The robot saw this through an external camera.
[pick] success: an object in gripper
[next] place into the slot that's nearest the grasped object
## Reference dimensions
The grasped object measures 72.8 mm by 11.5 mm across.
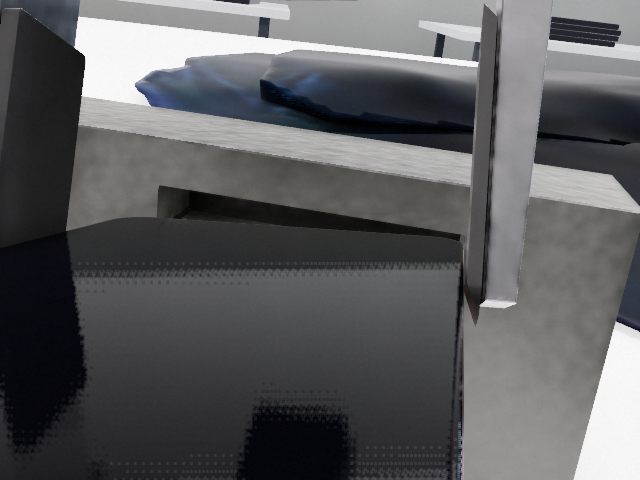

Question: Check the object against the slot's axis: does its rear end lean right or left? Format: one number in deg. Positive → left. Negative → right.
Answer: 1

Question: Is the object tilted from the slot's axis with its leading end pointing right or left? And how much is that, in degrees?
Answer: Right, 1°

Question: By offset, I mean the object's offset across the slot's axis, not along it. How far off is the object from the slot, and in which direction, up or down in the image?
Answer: 2.0 mm up

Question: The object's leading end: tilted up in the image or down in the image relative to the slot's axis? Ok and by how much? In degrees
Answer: Down, 9°

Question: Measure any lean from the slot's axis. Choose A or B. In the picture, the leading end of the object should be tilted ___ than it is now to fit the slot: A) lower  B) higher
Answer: B

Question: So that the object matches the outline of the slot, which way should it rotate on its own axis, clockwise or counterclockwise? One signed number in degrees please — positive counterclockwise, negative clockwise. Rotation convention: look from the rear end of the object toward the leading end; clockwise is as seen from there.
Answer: -6

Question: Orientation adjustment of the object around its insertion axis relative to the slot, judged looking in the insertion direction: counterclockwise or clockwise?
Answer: clockwise

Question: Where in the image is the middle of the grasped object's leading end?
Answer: (287, 253)

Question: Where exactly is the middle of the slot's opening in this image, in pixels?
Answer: (304, 234)

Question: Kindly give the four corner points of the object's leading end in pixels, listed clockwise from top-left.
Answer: (138, 215), (449, 237), (445, 292), (138, 267)

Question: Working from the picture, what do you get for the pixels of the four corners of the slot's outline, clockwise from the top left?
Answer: (158, 184), (465, 235), (456, 286), (155, 234)

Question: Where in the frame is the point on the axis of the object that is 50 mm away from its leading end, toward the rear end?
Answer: (208, 308)

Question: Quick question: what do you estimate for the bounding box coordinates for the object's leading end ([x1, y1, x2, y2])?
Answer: [138, 215, 449, 292]

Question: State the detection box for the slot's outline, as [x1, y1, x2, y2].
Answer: [155, 184, 465, 286]

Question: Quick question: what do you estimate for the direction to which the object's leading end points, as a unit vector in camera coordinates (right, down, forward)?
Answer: [0.19, -0.15, 0.97]

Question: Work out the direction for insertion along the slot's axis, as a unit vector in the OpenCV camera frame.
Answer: [0.18, -0.29, 0.94]

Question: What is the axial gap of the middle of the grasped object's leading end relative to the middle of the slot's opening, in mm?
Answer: 20.0 mm

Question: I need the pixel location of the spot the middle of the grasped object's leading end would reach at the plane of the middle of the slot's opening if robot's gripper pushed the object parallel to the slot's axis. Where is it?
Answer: (305, 226)
